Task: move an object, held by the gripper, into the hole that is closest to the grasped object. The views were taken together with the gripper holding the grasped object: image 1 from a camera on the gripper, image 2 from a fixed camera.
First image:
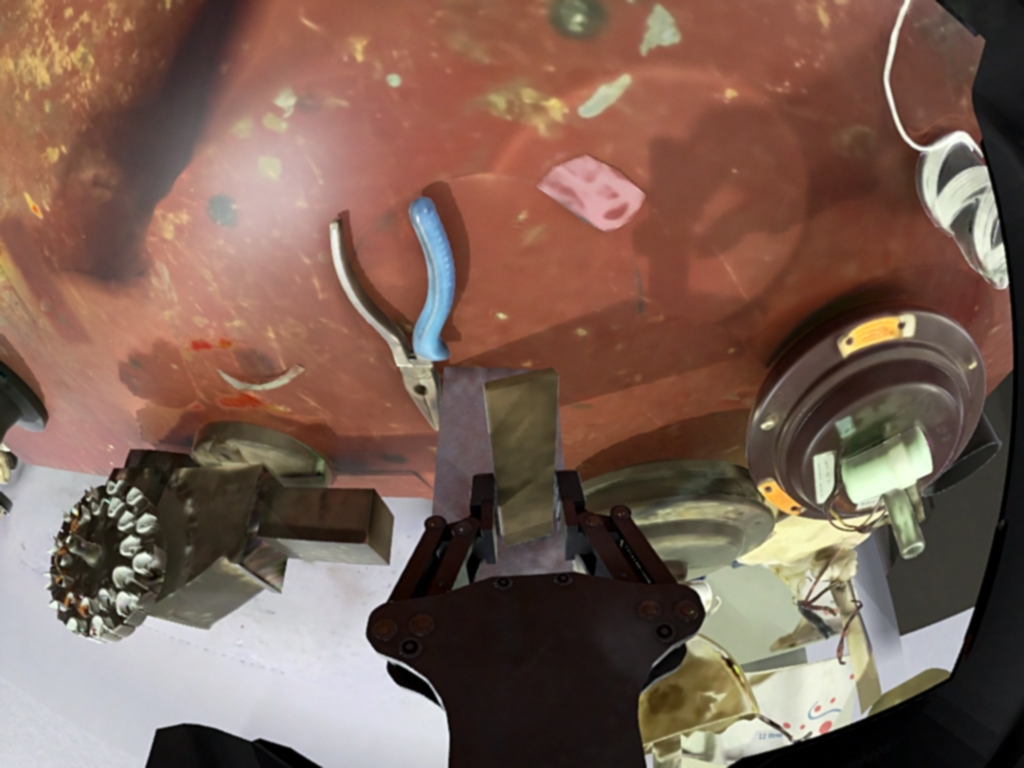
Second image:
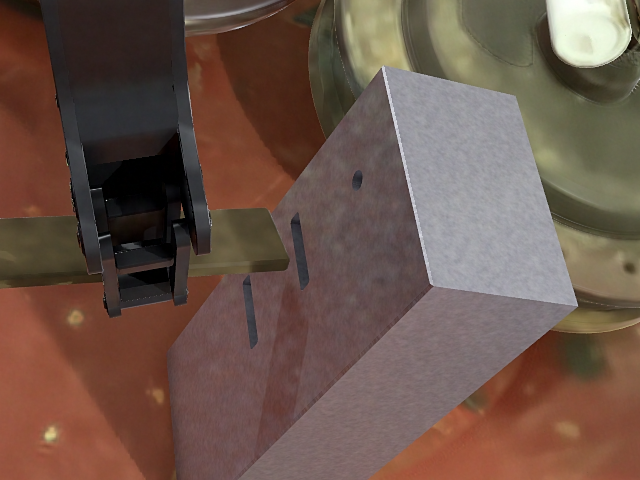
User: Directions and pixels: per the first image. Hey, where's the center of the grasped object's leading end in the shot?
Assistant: [527, 537]

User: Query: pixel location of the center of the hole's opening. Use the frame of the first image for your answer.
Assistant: [525, 534]

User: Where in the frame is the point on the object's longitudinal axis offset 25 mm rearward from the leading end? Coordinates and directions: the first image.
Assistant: [526, 508]

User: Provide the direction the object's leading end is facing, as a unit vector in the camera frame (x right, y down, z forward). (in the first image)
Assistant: [0.04, 0.75, 0.66]

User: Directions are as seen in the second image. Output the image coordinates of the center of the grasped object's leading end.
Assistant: [278, 238]

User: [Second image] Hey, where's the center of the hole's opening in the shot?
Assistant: [299, 250]

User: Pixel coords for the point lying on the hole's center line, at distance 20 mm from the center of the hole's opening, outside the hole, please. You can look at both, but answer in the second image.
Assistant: [234, 241]

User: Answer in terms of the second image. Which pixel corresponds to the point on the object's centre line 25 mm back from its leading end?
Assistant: [191, 242]

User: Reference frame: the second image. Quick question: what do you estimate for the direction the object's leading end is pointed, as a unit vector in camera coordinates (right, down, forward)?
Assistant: [0.93, -0.05, 0.37]

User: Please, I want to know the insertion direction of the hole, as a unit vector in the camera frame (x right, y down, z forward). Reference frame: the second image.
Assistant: [0.88, 0.13, 0.45]

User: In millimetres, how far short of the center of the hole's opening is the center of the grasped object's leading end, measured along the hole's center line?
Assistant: 8.6 mm

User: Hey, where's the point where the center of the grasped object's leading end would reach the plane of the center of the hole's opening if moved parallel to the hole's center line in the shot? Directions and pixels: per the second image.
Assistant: [306, 242]

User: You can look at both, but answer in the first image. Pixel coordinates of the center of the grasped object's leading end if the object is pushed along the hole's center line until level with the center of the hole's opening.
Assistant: [525, 543]

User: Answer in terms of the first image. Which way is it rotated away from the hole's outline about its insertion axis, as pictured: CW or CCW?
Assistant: CCW

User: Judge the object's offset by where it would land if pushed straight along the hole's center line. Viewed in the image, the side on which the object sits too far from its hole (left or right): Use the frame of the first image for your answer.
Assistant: Right

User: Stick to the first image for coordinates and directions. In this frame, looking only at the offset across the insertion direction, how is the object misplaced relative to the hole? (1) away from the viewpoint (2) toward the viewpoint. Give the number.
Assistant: 2

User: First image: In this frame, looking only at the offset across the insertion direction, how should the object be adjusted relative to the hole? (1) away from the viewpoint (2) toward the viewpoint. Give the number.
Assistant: 1

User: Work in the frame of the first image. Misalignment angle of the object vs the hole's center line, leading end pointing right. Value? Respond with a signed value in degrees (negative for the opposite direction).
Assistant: 9

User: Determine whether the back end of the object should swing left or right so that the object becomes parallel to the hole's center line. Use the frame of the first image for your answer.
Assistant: Right

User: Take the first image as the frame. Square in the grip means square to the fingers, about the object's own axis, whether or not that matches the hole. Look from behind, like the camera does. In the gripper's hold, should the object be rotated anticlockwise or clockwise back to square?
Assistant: It should be rotated clockwise by 15 degrees.

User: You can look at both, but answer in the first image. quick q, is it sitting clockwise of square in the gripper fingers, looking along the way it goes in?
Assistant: no

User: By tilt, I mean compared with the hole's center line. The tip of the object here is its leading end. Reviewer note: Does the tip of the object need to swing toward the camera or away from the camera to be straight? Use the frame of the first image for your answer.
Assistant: The tip needs to swing 8° away from the camera.

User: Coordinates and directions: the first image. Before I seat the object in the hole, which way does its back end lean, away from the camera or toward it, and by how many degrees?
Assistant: Away from the camera, by 8 degrees.

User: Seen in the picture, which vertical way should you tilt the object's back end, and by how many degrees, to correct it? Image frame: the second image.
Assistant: Up, 11°

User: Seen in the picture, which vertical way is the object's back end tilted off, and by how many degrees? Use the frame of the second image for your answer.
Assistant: Down, 11°
